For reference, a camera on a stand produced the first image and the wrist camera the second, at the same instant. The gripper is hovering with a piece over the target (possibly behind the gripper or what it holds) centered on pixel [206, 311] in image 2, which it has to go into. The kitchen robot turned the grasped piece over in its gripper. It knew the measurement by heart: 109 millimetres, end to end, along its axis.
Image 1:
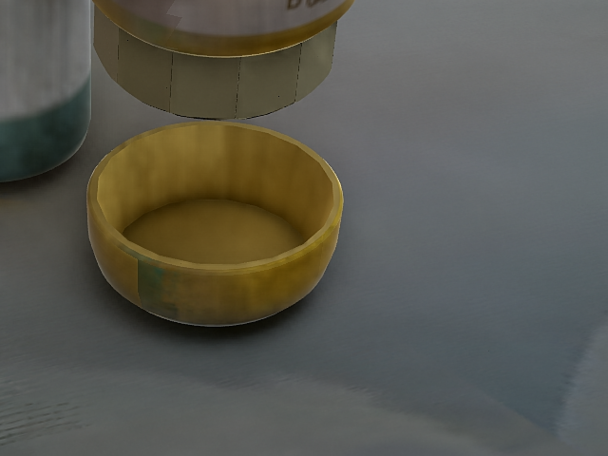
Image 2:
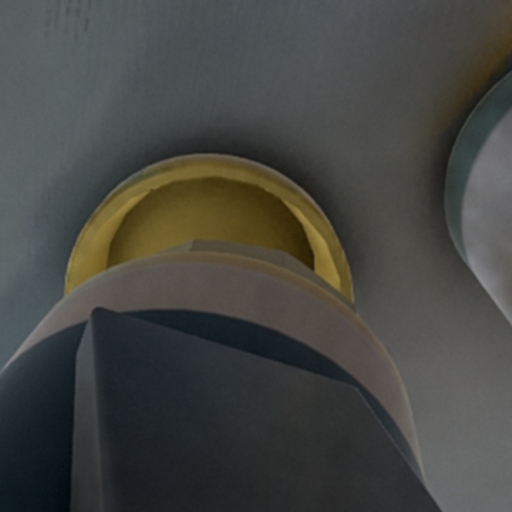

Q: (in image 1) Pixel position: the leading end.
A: [214, 48]
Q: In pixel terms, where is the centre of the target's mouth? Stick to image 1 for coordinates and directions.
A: [215, 191]
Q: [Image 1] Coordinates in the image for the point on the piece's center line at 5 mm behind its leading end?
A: [216, 30]
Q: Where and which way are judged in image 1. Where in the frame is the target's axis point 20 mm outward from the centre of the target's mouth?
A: [218, 121]
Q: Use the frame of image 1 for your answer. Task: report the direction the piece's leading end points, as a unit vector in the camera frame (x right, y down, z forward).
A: [-0.09, 0.74, 0.67]
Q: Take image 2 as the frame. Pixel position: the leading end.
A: [220, 392]
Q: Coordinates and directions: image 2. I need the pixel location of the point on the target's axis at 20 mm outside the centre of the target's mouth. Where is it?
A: [203, 349]
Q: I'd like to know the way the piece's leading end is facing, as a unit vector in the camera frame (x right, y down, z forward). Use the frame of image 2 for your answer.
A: [0.16, -0.47, 0.87]
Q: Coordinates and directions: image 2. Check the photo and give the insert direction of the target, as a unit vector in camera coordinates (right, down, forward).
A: [0.07, -0.49, 0.87]
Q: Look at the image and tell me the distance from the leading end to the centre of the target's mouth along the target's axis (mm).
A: 37.7
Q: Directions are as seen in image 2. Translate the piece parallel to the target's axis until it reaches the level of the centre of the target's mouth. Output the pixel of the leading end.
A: [223, 313]
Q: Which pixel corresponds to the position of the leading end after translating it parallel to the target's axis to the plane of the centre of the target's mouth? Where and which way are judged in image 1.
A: [209, 183]
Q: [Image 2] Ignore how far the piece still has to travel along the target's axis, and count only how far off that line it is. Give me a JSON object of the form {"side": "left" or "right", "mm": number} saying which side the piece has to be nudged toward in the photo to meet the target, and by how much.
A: {"side": "left", "mm": 3.6}
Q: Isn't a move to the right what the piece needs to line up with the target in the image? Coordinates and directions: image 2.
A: No
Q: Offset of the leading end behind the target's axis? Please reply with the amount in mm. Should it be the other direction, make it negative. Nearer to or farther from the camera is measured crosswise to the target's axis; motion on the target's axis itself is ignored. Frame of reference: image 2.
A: 0.1
